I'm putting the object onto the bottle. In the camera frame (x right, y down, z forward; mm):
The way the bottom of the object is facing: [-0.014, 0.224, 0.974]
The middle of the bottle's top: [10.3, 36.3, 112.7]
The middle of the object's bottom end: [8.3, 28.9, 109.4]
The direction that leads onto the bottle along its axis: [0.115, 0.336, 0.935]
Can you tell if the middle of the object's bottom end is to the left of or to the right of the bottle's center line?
Left
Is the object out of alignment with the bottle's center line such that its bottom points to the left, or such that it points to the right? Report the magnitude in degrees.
Left, 7°
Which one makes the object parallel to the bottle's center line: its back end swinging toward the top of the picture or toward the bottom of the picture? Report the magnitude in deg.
Up, 7°
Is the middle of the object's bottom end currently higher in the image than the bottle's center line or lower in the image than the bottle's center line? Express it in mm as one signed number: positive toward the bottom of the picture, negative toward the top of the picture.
-5.9
